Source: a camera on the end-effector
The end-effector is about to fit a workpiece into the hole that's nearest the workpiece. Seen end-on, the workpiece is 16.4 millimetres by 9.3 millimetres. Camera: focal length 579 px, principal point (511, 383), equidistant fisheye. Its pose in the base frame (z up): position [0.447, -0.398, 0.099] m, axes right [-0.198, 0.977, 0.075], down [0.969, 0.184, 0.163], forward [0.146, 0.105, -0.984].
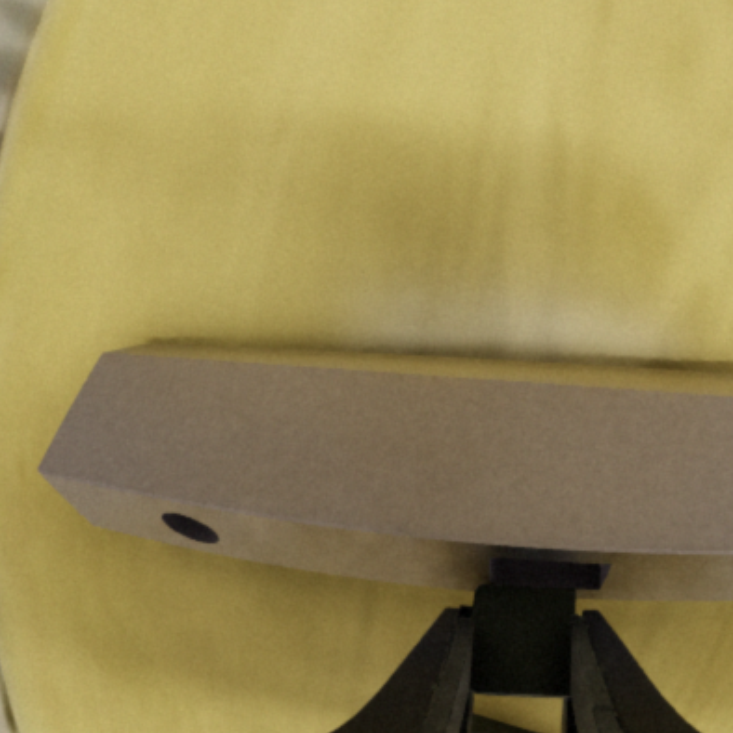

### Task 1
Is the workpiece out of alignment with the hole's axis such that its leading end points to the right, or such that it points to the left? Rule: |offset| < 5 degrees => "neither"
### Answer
neither

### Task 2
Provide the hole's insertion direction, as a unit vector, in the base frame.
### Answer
[-0.66, 0.00, -0.76]

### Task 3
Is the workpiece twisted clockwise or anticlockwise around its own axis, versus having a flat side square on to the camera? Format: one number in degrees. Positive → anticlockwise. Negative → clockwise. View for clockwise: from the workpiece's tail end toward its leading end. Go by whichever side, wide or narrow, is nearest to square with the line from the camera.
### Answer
-1

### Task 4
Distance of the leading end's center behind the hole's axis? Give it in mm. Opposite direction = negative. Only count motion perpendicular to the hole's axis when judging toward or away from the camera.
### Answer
6.4

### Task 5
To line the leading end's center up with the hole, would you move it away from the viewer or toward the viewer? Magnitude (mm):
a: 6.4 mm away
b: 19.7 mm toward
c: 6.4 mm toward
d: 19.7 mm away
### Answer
c

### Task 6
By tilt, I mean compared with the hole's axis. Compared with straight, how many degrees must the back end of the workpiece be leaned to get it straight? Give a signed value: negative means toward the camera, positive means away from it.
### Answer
-6°

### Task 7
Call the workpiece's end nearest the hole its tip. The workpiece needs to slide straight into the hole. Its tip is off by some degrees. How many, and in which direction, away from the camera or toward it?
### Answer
6 degrees, toward the camera.

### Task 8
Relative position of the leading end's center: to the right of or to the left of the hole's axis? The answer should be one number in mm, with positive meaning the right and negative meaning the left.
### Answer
-3.6

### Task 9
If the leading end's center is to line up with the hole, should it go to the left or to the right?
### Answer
Right

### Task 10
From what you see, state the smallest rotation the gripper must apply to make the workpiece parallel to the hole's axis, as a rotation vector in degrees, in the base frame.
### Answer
[2, -6, -1]

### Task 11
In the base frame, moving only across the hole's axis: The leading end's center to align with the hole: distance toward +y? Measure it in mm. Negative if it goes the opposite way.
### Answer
2.1
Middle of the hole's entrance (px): (547, 575)
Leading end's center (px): (524, 591)
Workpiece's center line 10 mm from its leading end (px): (521, 650)
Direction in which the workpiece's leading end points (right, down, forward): [0.06, -0.82, 0.57]
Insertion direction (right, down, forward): [0.07, -0.76, 0.65]
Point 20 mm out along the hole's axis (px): (541, 699)

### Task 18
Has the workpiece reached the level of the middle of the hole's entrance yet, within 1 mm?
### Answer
Yes
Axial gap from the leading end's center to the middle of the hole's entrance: 0.8 mm
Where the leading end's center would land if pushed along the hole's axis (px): (525, 587)
